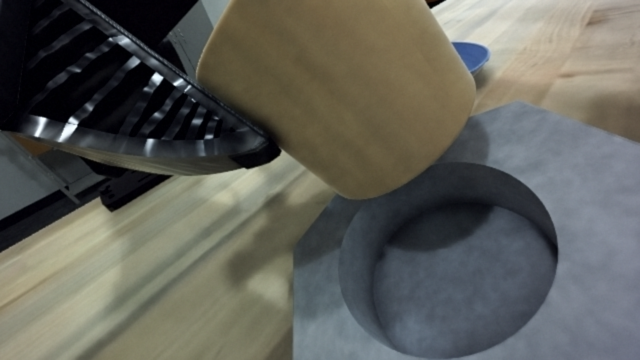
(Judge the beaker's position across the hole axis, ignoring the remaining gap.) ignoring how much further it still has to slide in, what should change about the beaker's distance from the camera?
make it closer
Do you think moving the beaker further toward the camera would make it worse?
No
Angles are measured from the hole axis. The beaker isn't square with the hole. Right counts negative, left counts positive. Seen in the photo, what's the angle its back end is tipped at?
6.8°
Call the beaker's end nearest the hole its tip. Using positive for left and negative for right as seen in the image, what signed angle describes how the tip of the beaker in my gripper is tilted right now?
-6.8°
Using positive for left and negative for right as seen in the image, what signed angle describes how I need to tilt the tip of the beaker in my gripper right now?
6.8°
